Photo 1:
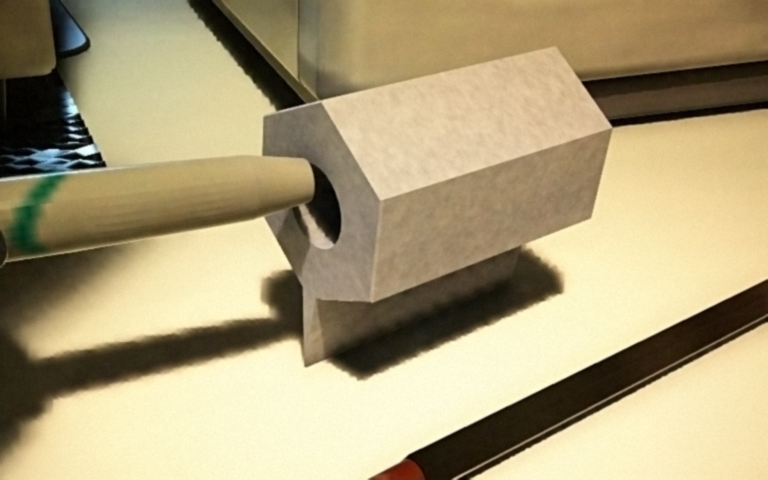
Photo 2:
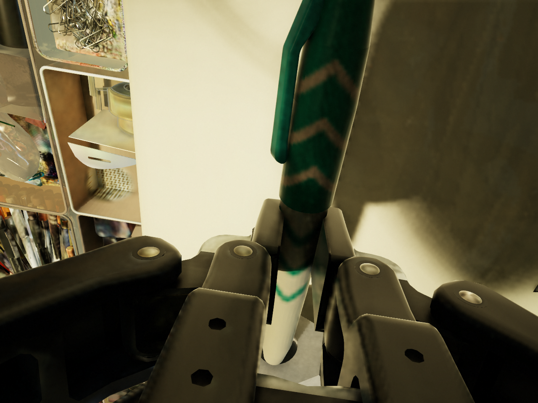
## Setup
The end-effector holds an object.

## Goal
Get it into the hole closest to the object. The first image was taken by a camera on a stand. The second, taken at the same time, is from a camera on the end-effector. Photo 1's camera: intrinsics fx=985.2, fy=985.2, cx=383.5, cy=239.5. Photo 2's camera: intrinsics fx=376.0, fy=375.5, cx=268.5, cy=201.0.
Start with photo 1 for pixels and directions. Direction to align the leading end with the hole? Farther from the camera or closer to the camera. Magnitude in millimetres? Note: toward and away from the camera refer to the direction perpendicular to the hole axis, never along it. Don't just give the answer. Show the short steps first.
Photo 1: leading end at (307, 179), hole at (314, 206)
Photo 2: leading end at (273, 356), hole at (277, 346)
Let g be the gap along the axis, d the offset away from photo 1's camera, and s the offset downward in photo 1
s ≈ -5.3 mm
In photo 1 it looks -0.1 mm out along the axis: 0.86 g + 0.52 d + 0.01 s = -0.1
In photo 2 it looks -2.3 mm across the axis (right is positive): 0.96 d - 0.28 s = -2.3
Solving: g = 2.3 mm, d = -3.9 mm
Final answer: farther, 3.9 mm
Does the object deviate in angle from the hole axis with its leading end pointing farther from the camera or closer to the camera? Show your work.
If it were straight, the object would be seen about 59° from end-on
It's seen about 70° from end-on
Its back end leans 70 - 59 = 11° farther from the camera, so its leading end points closer to the camera
Final answer: closer
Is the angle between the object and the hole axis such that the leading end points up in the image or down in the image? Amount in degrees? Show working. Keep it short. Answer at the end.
Leading end at (307, 179)
50 mm back along its center line: (35, 215)
If it were straight, that would be at (55, 251)
The difference has a component of 41.6 px up in the image
At about 6.0 px/mm, that's 41.6 / 6.0 = 6.9 mm
Its back end leans asin(6.9 / 50) = 8° that way, so its leading end points down in the image
Final answer: down, 8 deg
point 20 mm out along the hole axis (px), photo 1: (226, 232)
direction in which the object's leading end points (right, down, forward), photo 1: [0.90, -0.15, 0.41]
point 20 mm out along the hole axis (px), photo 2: (272, 315)
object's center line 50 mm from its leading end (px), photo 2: (289, 275)
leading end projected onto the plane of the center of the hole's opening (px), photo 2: (274, 359)
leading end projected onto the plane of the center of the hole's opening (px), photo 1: (317, 177)
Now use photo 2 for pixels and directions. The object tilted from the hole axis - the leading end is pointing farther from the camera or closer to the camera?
farther
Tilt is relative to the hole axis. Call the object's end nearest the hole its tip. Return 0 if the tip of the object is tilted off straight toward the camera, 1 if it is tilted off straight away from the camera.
1
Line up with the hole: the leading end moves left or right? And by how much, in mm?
right, 2.4 mm
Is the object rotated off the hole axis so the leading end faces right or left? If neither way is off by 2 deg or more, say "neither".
left
